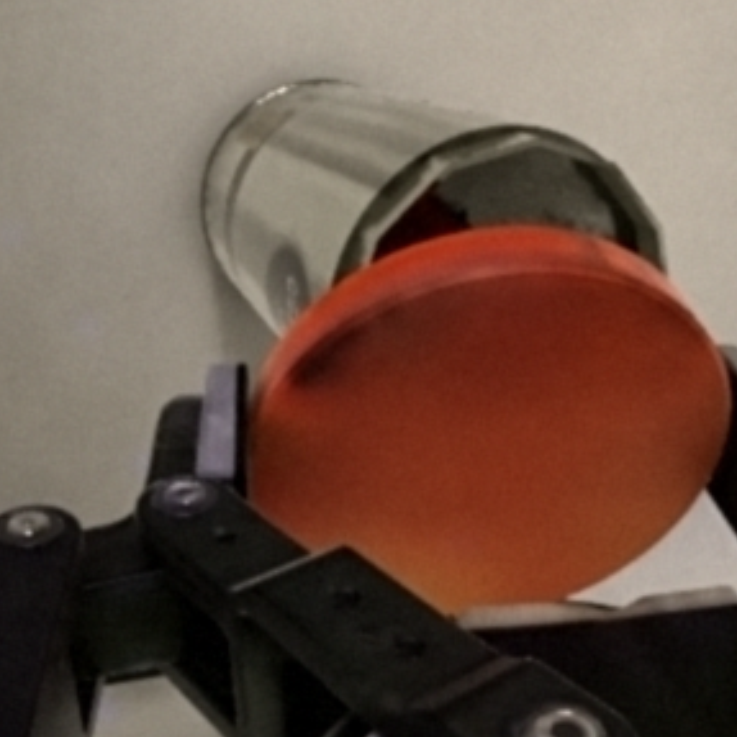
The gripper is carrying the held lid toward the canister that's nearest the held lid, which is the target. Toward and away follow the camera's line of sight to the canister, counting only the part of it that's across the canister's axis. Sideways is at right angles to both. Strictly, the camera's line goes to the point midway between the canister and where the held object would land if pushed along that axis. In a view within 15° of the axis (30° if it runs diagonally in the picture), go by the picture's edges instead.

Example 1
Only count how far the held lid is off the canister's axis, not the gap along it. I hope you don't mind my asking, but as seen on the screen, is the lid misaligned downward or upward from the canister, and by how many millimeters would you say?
Downward, 19 mm

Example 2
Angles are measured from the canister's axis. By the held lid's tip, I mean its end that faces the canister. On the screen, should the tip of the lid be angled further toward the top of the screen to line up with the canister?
No

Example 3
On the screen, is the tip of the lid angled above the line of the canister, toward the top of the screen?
Yes

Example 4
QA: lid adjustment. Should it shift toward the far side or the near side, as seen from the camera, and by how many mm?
Far side, 11 mm
